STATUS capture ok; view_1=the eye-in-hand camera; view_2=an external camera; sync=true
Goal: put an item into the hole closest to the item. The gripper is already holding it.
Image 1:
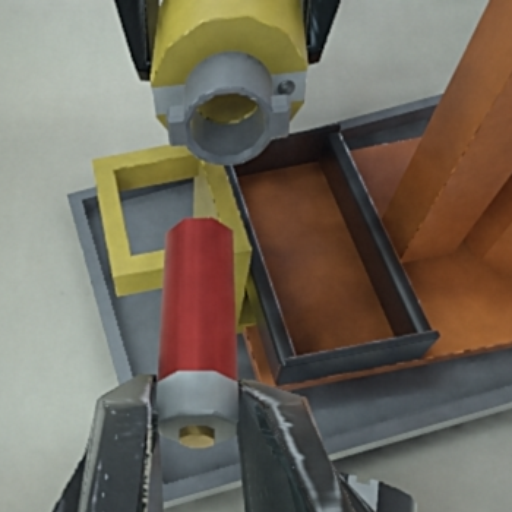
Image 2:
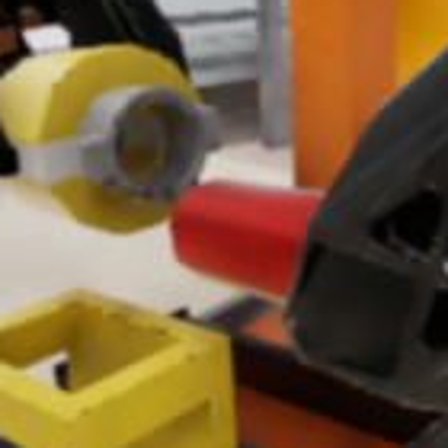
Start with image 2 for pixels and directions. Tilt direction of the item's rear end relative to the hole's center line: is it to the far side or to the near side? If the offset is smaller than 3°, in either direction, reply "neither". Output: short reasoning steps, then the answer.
If it were straight, the item would be seen about 34° from end-on
It's seen about 34° from end-on
Its rear end leans 34 - 34 = 0°
Final answer: neither

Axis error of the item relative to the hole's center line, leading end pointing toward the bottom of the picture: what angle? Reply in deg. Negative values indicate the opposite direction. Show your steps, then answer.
Leading end at (208, 227)
20 mm back along its center line: (294, 246)
If it were straight, that would be at (292, 249)
The difference has a component of 2.9 px toward the top of the picture
At about 7.77 px/mm, that's 2.9 / 7.77 = 0.4 mm
Its rear end leans asin(0.4 / 20) = 1° that way, so its leading end points toward the bottom of the picture
Final answer: +1

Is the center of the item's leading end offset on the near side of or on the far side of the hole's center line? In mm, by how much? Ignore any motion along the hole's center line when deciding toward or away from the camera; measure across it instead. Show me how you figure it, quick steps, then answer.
Image 2: leading end at (208, 227), hole at (160, 144)
Image 1: leading end at (199, 238), hole at (227, 129)
Let g be the gap along the axis, d the offset away from image 2's camera, and s the offset downward in image 2
s ≈ 11.5 mm
In image 2 it looks 8.5 mm out along the axis: 0.49 g + 0.87 d - 0.07 s = 8.5
In image 1 it looks -5.7 mm across the axis (right is positive): 0.92 d - 0.38 s = -5.7
Solving: g = 21.6 mm, d = -1.4 mm
Final answer: near side, 1.4 mm

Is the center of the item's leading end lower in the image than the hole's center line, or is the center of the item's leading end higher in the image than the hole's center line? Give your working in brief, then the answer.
Leading end at (208, 227), hole at (160, 144)
Gap along the axis ≈ 21.5 mm
Pushed straight in, it lands at (141, 210)
Its miss has a component of 67.6 px toward the bottom of the picture
Scale that way ≈ 5.85 px/mm
Offset = 67.6 / 5.85 = 11.6 mm
Final answer: lower

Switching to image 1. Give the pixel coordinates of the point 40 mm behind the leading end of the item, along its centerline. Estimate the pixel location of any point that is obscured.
(197, 410)

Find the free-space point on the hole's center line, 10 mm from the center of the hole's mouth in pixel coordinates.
(227, 161)

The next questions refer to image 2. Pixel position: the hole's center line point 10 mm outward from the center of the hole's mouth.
(190, 148)

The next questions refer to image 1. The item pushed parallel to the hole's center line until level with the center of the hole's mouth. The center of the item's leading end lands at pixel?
(202, 167)

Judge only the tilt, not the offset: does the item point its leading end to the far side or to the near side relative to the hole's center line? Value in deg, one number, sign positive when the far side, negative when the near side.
+1
